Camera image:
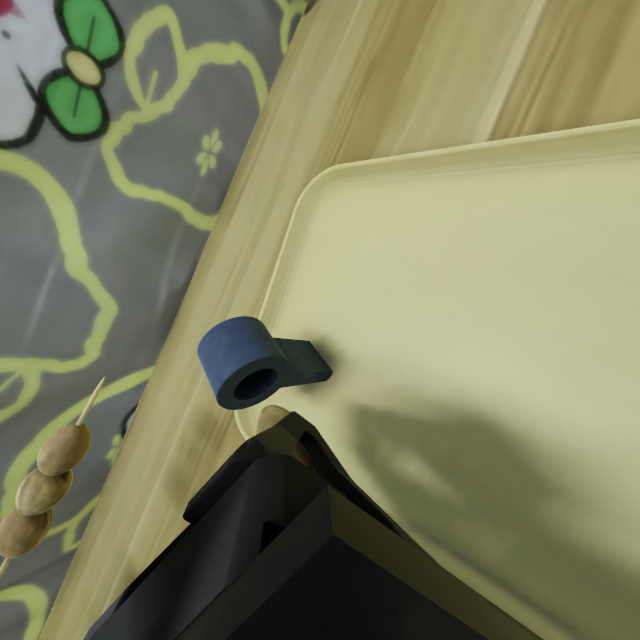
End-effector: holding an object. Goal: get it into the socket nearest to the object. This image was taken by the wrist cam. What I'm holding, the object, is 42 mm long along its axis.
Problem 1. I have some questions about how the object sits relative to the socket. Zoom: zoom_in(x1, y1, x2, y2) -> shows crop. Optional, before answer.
zoom_in(180, 320, 300, 440)
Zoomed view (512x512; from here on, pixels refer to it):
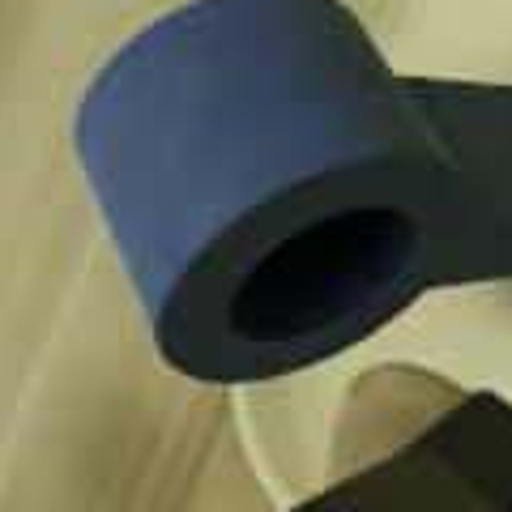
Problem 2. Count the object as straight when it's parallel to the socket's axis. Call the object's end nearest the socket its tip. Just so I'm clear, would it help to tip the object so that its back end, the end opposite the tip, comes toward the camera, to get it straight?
Yes
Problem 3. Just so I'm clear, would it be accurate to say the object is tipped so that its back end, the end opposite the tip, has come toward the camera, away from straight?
No
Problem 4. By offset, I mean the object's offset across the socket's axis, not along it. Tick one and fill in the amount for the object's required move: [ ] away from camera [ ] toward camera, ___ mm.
Away from camera, 4.5 mm
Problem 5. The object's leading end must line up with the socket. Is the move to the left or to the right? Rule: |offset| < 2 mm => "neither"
neither
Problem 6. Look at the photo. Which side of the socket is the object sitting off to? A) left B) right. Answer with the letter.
A
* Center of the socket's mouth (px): (324,274)
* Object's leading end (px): (367,371)
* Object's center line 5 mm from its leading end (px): (386,409)
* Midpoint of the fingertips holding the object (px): (463,509)
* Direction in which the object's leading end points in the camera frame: [-0.51, -0.69, 0.51]
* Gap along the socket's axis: 16.6 mm
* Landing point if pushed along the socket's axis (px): (308,261)
